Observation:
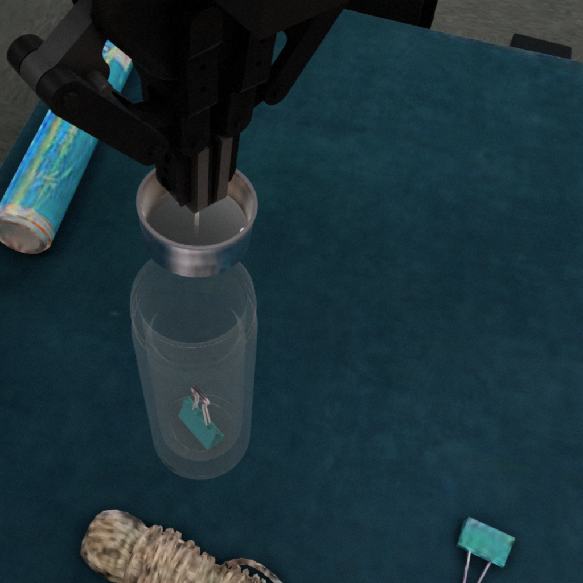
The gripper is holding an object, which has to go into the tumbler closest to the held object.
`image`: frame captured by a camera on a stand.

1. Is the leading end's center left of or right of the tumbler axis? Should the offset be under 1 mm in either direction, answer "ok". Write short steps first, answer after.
Leading end at (196,233), tumbler at (193,294)
Gap along the axis ≈ 54.3 mm
Pushed straight in, it lands at (199,297)
Its miss has a component of 6.2 px right
Scale that way ≈ 2.03 px/mm
Offset = 6.2 / 2.03 = 3.1 mm
So: Right
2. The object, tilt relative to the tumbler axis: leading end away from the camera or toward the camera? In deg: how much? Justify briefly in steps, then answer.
Leading end at (196,233)
10 mm back along its center line: (196,218)
If it were straight, that would be at (195,219)
The difference has a component of 0.6 px away from the camera
At about 1.88 px/mm, that's 0.6 / 1.88 = 0.3 mm
Its tail end leans asin(0.3 / 10) = 2° that way, so its leading end points toward the camera
So: Toward, 2°
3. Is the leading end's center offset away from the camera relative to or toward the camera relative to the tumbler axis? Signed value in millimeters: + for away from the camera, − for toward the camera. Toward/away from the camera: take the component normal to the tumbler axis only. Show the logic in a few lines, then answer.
Leading end at (196,233), tumbler at (193,294)
Gap along the axis ≈ 54.3 mm
Pushed straight in, it lands at (199,297)
Its miss has a component of 3.8 px toward the camera
Scale that way ≈ 1.72 px/mm
Offset = 3.8 / 1.72 = 2.2 mm
So: -2.2
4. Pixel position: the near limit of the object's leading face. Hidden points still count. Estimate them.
(198,277)
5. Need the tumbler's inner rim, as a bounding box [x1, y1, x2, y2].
[137, 249, 247, 342]
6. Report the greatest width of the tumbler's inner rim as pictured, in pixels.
110 px
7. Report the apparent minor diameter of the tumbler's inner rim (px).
93 px
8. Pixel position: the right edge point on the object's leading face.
(250,232)
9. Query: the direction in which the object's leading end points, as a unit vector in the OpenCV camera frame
[-0.12, 0.56, 0.82]
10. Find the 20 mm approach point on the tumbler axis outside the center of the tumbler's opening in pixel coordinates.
(191,272)
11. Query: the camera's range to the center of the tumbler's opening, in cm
40.4 cm
